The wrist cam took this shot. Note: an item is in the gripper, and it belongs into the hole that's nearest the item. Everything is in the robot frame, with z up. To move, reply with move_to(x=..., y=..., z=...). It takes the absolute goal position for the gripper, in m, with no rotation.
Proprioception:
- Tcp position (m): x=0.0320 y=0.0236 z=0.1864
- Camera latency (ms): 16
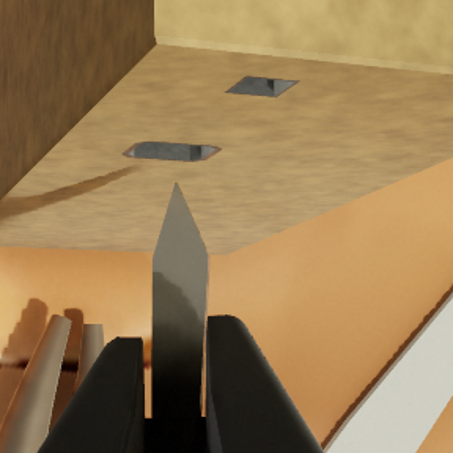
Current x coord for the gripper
0.0320
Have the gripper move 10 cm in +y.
move_to(x=0.0320, y=0.1236, z=0.1864)
